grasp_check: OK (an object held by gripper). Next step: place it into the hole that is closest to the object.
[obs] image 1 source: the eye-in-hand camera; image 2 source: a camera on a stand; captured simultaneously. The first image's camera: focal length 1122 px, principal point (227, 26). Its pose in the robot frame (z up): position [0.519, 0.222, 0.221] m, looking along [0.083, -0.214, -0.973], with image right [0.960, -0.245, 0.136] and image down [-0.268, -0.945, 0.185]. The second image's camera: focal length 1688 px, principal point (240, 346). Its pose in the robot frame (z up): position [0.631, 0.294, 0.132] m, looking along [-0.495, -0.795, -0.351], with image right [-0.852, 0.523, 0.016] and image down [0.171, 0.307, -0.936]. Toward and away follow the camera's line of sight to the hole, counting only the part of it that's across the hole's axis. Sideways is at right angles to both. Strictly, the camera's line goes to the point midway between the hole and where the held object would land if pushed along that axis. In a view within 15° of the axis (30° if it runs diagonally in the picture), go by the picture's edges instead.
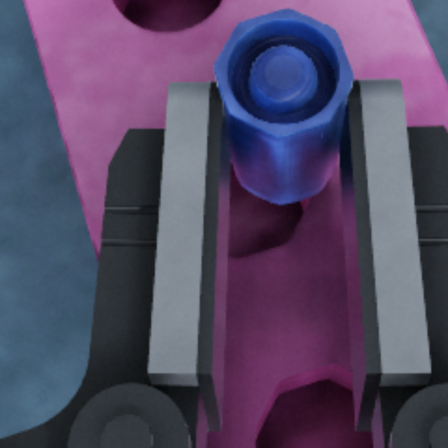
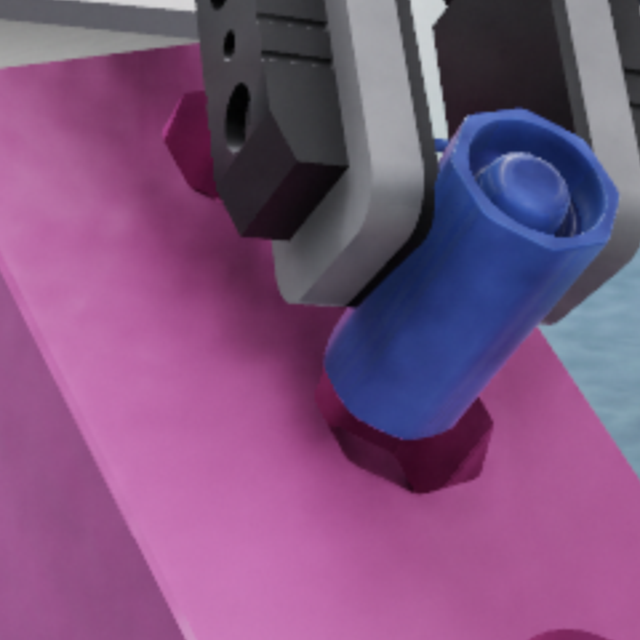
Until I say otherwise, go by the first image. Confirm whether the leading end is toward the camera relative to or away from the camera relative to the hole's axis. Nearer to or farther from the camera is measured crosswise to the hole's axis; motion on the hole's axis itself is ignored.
away

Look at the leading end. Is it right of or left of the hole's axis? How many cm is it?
right, 0.62 cm
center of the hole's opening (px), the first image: (241, 189)
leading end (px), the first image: (283, 152)
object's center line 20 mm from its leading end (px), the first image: (283, 103)
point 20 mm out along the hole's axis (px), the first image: (238, 148)
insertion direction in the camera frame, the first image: [0.03, 0.40, 0.91]
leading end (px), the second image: (394, 376)
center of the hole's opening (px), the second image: (405, 410)
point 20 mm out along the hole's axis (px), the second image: (485, 298)
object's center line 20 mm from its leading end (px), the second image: (481, 254)
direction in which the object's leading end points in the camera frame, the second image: [-0.33, 0.57, 0.75]
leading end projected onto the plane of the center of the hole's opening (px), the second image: (357, 429)
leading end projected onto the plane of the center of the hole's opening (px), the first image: (282, 171)

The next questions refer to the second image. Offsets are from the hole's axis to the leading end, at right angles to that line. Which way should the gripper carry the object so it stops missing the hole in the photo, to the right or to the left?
It should carry it to the right.

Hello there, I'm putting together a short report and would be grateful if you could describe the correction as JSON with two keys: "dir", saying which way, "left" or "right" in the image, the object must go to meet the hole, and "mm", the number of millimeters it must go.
{"dir": "right", "mm": 3.0}

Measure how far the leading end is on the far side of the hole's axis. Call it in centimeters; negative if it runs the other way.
-0.60

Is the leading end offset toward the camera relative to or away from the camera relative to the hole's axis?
toward
